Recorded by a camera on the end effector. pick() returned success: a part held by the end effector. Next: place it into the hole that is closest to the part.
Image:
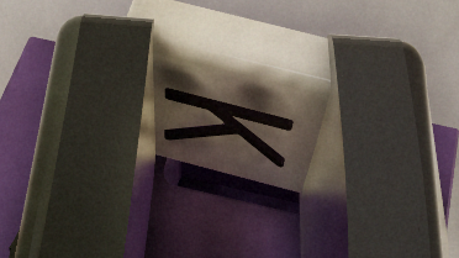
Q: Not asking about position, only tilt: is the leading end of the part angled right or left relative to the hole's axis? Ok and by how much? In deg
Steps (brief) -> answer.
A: Leading end at (225, 154)
10 mm back along its center line: (231, 99)
If it were straight, that would be at (229, 93)
The difference has a component of 3.1 px right
At about 11.38 px/mm, that's 3.1 / 11.38 = 0.3 mm
Its tail end leans asin(0.3 / 10) = 2° that way, so its leading end points left
So: 2° left
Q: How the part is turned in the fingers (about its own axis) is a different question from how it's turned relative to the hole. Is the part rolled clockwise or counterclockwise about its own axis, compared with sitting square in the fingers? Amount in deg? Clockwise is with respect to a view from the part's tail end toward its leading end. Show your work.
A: Across its leading end, its midline runs from (130, 129) to (323, 180)
Square in the fingers, that would run from (125, 148) to (325, 160)
So it's rolled about 13° clockwise
So: 13° clockwise
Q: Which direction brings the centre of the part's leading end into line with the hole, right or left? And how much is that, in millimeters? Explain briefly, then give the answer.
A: Leading end at (225, 154), hole at (279, 174)
Gap along the axis ≈ 2.5 mm
Pushed straight in, it lands at (224, 167)
Its miss has a component of 55.1 px left
Scale that way ≈ 10.22 px/mm
Offset = 55.1 / 10.22 = 5.4 mm
So: 5.4 mm right
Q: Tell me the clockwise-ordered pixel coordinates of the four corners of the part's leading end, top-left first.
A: (137, 109), (328, 159), (317, 201), (122, 150)
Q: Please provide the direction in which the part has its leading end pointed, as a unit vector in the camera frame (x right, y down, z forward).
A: [-0.04, 0.54, 0.84]
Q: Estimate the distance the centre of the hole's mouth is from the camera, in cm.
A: 9.7 cm
